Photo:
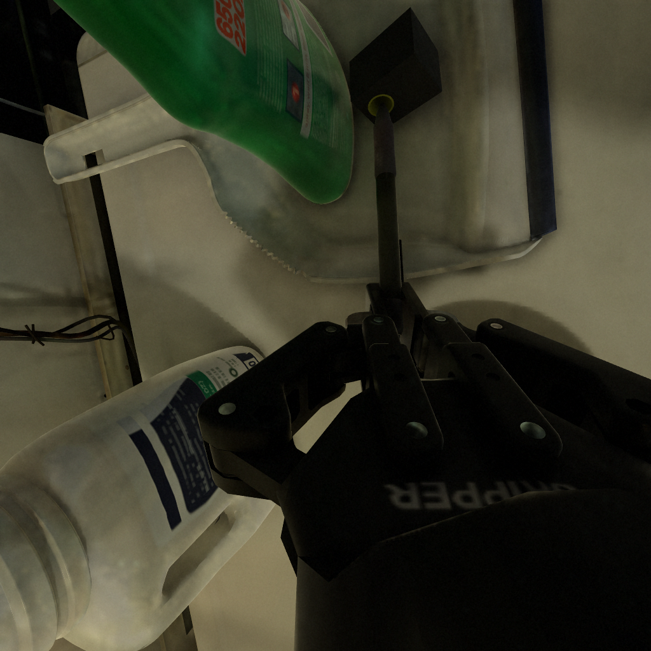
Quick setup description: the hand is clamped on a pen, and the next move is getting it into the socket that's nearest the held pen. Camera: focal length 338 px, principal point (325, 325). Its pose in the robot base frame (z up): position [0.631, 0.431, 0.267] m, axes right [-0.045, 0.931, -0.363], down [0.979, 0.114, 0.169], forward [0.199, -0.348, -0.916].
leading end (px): (382, 104)
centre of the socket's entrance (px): (380, 105)
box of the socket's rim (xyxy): [369, 96, 392, 114]
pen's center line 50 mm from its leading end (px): (385, 182)
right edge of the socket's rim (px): (392, 103)
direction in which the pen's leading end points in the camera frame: [0.01, -0.97, 0.26]
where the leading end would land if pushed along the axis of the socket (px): (382, 101)
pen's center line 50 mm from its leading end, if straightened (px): (386, 184)
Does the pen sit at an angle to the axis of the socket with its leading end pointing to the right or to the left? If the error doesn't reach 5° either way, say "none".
none
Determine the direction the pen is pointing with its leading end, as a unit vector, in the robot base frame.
[-0.90, -0.19, -0.40]
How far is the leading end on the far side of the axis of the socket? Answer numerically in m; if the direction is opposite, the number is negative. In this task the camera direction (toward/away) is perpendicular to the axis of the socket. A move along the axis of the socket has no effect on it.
-0.0024
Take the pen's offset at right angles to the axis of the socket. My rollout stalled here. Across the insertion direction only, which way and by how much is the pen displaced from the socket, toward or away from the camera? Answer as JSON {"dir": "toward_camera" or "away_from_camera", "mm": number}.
{"dir": "toward_camera", "mm": 2.4}
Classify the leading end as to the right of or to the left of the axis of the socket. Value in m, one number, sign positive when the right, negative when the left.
0.0007
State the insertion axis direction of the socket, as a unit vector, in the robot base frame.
[-0.91, -0.20, -0.37]
